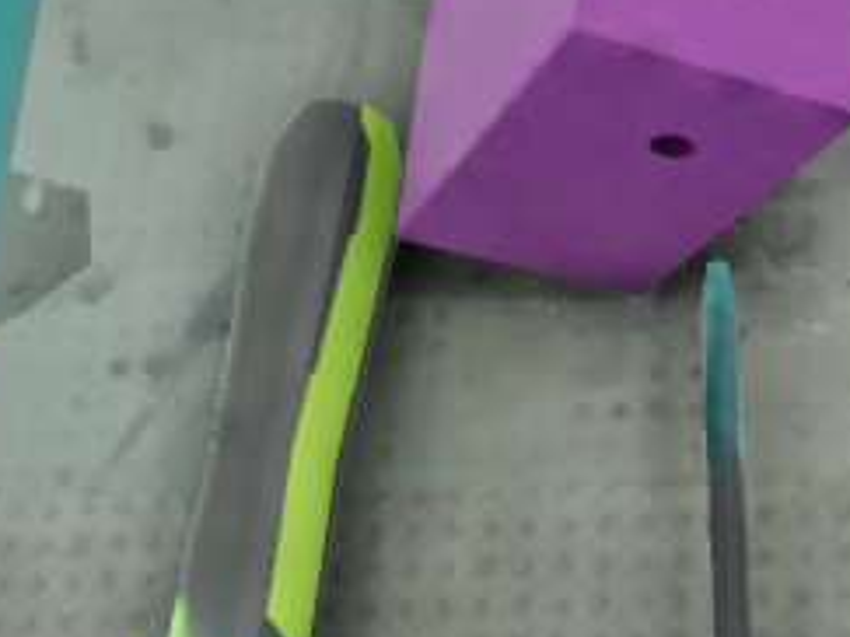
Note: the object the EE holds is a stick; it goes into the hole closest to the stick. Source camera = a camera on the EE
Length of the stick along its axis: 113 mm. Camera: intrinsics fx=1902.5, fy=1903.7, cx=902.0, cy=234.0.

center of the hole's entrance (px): (672, 146)
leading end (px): (717, 263)
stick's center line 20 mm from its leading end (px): (724, 456)
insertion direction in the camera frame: [0.03, -0.91, 0.41]
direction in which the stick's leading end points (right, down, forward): [-0.07, -0.95, 0.32]
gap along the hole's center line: 11 mm
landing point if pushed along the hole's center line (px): (724, 170)

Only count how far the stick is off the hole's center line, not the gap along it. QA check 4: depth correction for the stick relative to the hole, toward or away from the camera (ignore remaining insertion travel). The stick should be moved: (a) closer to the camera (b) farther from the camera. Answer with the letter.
a

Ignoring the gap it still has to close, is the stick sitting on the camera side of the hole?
No

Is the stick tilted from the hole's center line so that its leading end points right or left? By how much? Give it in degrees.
7° left

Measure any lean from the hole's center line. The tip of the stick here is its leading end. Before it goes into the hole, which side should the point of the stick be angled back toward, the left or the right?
It should be angled back toward the right.

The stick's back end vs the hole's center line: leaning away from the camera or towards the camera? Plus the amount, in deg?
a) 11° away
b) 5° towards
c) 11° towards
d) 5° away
d
